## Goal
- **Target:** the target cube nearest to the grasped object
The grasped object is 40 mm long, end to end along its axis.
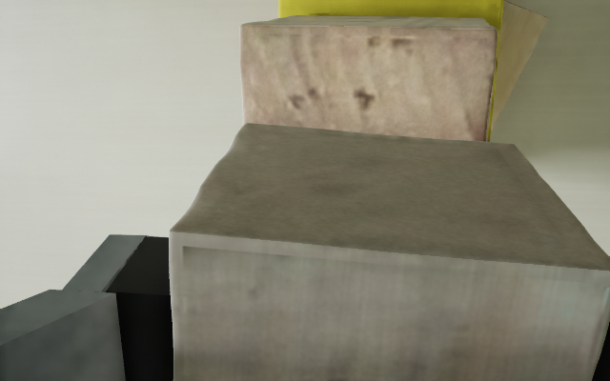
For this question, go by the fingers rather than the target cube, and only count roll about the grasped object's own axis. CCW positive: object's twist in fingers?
-3°

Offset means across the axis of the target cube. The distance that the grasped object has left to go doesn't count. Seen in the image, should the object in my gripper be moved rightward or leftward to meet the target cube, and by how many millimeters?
Leftward, 8 mm

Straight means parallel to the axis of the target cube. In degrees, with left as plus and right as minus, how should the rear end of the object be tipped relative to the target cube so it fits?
+8°

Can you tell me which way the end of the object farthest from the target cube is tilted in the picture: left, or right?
Right

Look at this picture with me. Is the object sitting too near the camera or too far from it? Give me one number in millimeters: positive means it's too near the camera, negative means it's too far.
-6 mm

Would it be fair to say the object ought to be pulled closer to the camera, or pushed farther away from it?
pulled

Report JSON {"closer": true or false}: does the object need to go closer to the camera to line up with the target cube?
{"closer": true}

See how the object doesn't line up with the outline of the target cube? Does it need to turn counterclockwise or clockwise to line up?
counterclockwise
